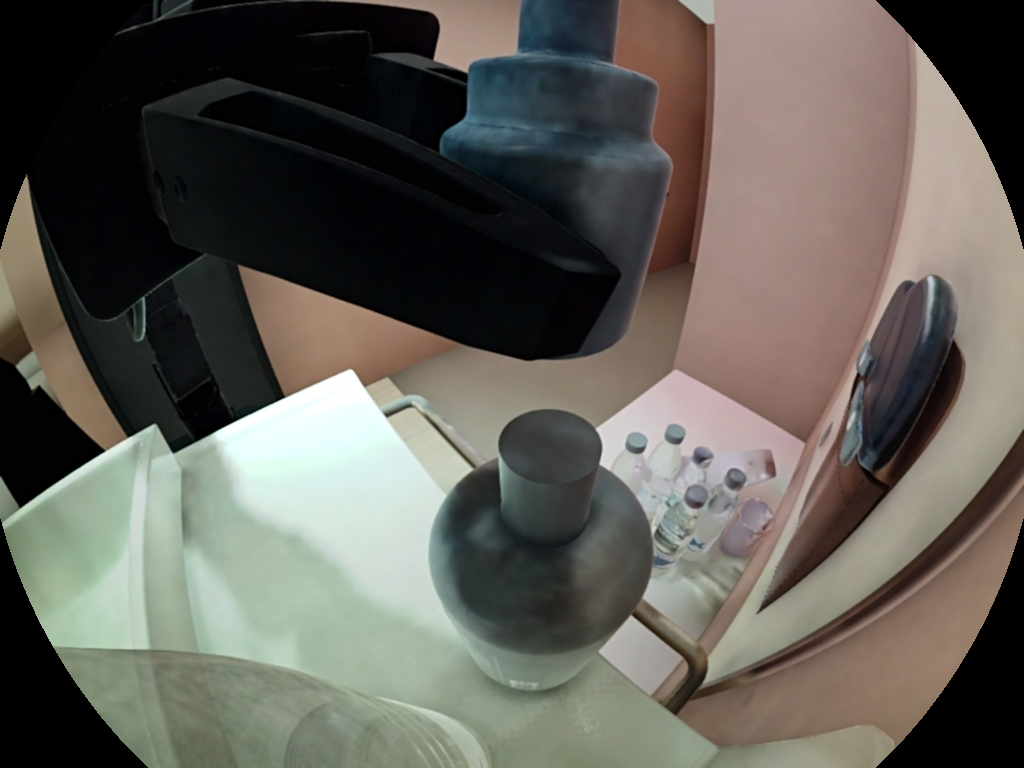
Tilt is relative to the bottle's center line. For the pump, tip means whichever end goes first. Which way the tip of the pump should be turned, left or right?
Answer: It should be turned to the right.

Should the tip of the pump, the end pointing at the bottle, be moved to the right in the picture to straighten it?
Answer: Yes

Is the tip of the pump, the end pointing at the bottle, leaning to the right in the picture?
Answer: No

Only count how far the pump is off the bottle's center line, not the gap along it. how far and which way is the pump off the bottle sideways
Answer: 3 mm left

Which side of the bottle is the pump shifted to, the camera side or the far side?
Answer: The camera side, 4 mm.

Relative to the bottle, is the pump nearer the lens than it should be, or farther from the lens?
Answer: Nearer

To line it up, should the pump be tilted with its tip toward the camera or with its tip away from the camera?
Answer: Tilt it 9.0° with its tip toward the camera.

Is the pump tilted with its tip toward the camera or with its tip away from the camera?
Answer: It's tilted 9.0° with its tip away from the camera.
